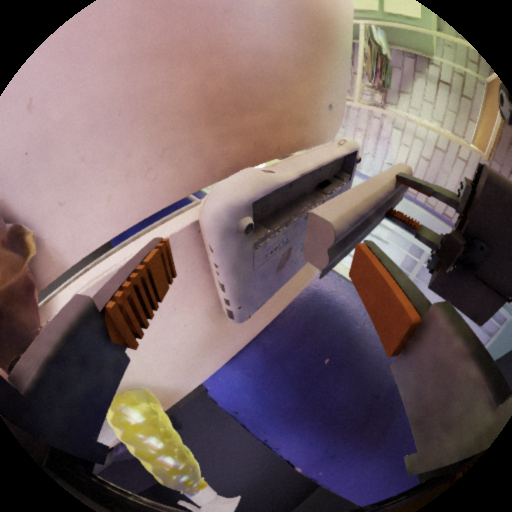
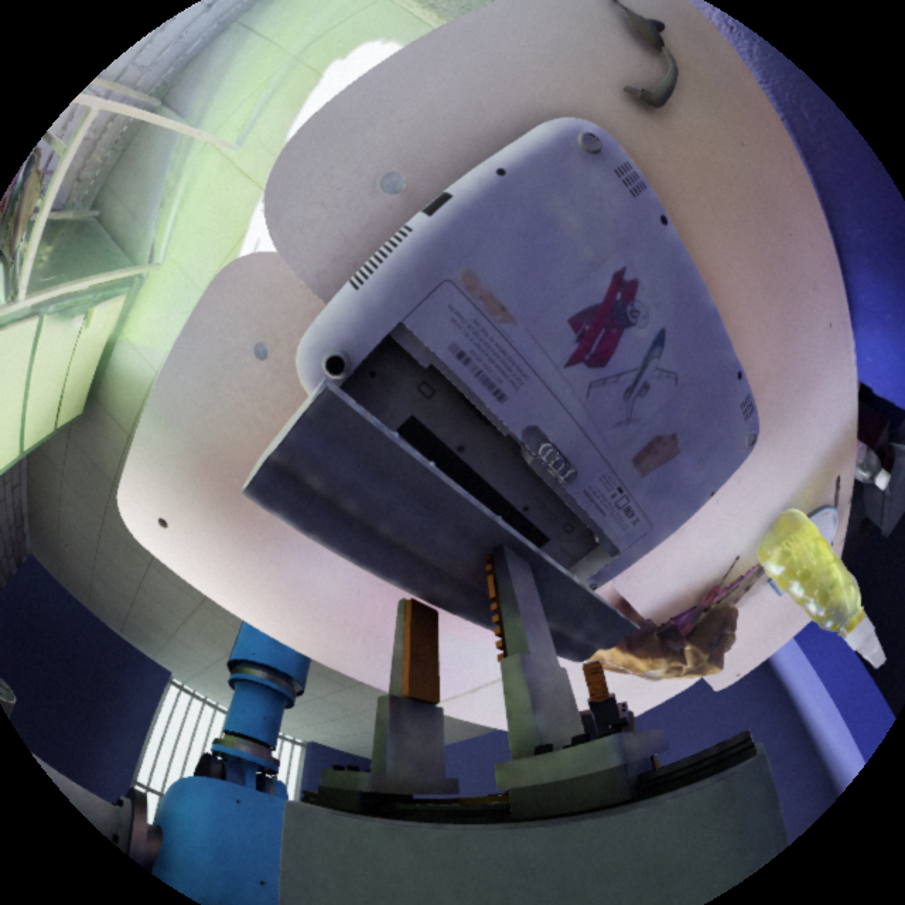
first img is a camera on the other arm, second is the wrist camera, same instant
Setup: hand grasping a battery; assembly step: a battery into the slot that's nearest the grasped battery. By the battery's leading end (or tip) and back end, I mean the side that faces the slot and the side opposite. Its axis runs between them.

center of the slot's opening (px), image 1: (319, 186)
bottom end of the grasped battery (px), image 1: (368, 194)
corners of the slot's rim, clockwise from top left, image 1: (251, 202), (357, 149), (350, 180), (252, 252)
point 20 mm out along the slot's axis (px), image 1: (336, 193)
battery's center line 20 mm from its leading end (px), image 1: (386, 203)
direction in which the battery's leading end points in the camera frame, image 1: [-0.63, -0.52, 0.58]
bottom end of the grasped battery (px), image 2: (495, 566)
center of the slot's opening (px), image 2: (506, 493)
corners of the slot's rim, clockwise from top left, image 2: (400, 320), (622, 552), (564, 592), (328, 398)
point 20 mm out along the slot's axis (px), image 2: (514, 515)
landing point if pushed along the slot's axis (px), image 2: (481, 498)
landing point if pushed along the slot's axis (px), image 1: (325, 174)
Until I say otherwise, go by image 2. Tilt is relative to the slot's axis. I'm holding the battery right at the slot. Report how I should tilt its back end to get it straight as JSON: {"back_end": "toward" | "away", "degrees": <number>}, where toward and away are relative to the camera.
{"back_end": "toward", "degrees": 7.3}
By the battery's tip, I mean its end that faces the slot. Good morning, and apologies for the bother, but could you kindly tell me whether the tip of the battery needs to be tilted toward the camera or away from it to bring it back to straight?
Away
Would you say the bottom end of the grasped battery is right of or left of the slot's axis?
left
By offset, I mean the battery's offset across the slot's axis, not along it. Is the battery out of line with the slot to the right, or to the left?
left
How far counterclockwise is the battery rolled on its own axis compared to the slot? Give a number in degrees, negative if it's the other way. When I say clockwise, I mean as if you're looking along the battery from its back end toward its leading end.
-0.8
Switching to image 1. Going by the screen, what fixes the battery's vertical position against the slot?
Bring it lower
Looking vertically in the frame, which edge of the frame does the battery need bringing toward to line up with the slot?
The bottom edge
